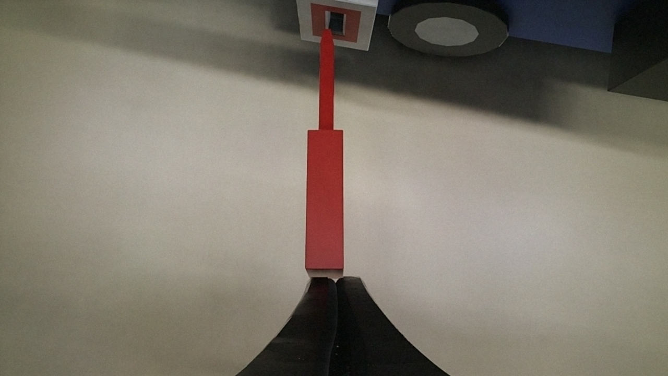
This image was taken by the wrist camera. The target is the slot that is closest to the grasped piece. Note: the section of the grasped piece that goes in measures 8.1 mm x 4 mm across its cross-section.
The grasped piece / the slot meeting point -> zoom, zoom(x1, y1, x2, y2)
zoom(240, 0, 390, 150)
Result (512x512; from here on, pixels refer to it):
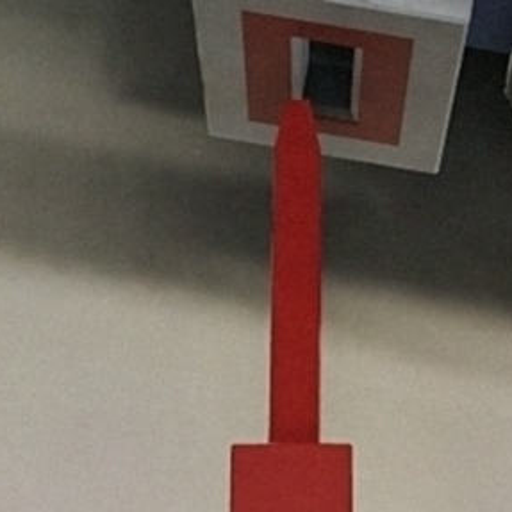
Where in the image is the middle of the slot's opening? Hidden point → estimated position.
[325, 81]
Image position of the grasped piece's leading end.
[298, 117]
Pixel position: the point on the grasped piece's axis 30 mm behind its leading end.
[296, 432]
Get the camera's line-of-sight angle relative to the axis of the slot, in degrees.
66°
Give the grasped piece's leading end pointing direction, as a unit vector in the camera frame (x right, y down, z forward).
[0.00, -0.96, 0.30]
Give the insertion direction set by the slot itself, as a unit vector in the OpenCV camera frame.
[0.17, -0.98, 0.11]
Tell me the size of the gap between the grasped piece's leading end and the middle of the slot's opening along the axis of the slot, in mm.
2.0 mm
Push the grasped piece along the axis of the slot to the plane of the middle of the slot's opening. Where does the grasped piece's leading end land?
[302, 95]
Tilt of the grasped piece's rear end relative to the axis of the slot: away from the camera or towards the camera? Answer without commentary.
towards
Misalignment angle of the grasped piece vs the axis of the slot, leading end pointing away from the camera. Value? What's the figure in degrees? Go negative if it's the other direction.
12
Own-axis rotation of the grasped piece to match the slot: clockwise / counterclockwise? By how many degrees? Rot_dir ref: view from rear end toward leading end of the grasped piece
clockwise, 3°
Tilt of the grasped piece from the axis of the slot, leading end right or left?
left
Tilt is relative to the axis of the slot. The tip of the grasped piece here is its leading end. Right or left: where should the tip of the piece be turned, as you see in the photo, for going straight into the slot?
right
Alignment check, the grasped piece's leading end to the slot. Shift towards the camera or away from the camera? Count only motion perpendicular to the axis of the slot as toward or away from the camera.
towards
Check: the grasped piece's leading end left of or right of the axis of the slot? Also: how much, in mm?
left, 1.7 mm
